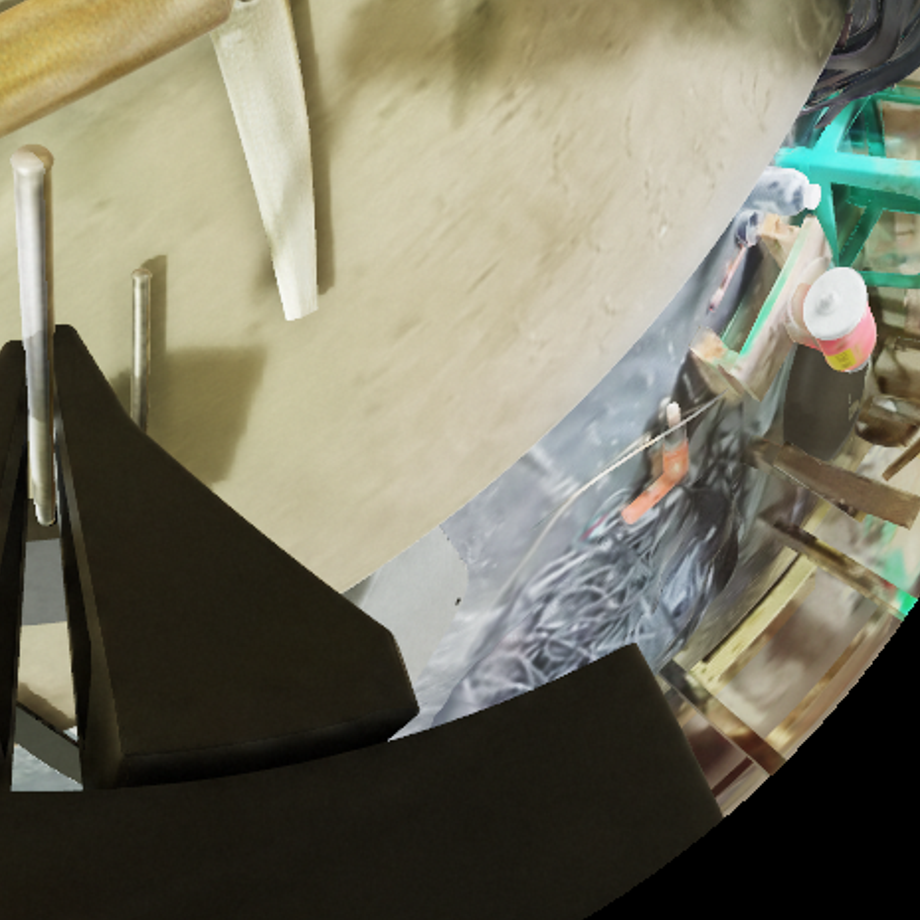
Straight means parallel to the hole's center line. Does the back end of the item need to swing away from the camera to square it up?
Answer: Yes
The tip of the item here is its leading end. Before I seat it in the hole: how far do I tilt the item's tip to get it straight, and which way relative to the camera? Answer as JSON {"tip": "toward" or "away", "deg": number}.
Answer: {"tip": "toward", "deg": 15}
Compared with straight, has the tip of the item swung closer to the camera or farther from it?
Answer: farther
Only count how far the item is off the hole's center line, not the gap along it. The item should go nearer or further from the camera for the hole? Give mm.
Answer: Further, 9.6 mm.
